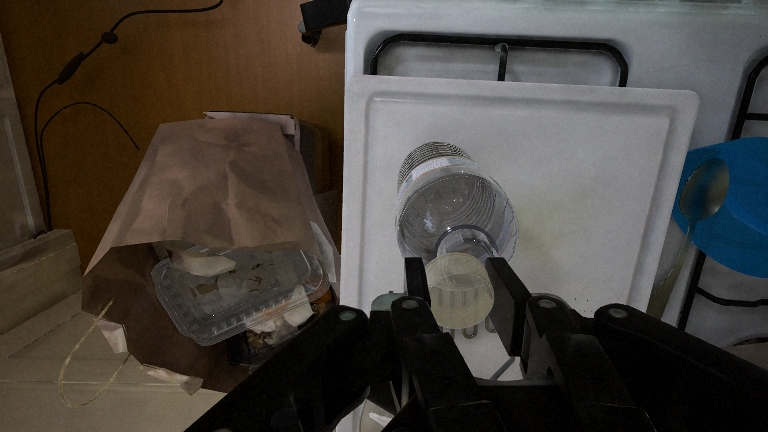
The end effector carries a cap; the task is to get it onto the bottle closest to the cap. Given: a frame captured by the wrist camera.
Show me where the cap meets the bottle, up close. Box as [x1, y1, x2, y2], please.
[360, 200, 500, 340]
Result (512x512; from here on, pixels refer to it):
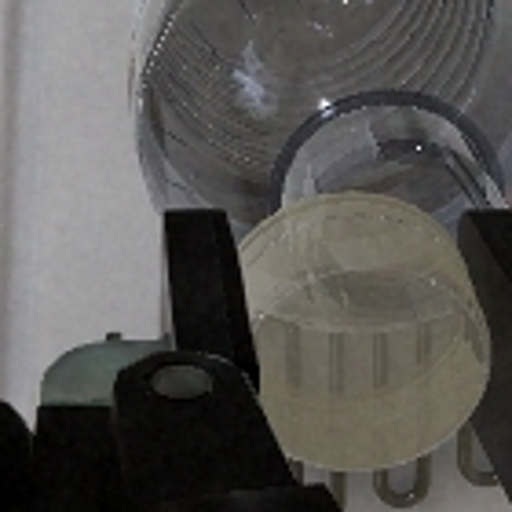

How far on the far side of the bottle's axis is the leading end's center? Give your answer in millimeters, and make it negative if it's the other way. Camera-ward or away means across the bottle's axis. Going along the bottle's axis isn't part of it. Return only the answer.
2

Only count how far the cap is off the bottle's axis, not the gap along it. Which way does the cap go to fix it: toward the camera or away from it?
Toward the camera, 2 mm.

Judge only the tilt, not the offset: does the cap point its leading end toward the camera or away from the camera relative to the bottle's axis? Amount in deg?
9° toward

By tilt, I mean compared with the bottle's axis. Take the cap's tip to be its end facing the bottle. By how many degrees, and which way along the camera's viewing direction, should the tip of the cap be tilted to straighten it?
9° away from the camera

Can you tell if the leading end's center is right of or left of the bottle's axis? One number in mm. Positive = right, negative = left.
-8

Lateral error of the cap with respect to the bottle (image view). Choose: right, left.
Left

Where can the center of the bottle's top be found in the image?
x=399, y=238

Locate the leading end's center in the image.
x=342, y=301

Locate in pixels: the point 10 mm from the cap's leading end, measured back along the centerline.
x=358, y=354

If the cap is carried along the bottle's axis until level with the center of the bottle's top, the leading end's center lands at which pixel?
x=335, y=272

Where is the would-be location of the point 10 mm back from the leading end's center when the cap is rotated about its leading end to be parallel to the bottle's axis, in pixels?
x=353, y=342

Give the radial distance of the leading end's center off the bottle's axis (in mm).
8
